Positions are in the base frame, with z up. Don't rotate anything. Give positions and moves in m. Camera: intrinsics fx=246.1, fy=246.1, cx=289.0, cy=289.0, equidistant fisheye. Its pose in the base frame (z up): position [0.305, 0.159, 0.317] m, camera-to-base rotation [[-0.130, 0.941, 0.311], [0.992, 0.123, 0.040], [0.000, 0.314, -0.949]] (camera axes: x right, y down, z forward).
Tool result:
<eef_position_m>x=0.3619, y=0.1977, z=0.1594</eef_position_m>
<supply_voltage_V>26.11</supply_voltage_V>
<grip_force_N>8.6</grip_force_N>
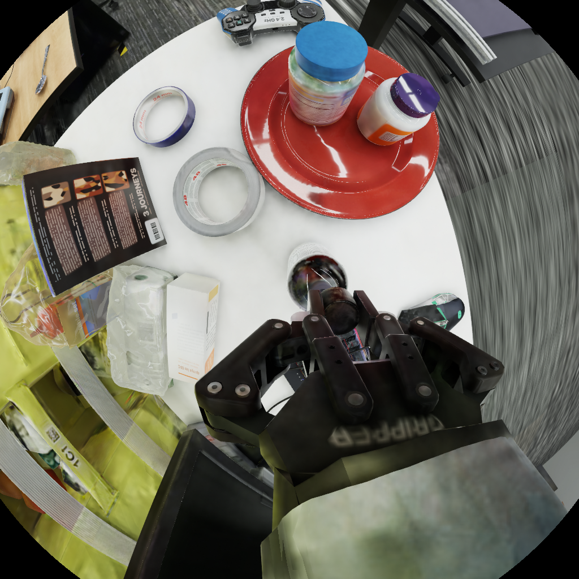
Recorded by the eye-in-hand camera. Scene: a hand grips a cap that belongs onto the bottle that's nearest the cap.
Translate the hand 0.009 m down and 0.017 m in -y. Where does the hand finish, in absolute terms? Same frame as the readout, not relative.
x=0.3619, y=0.1807, z=0.1504
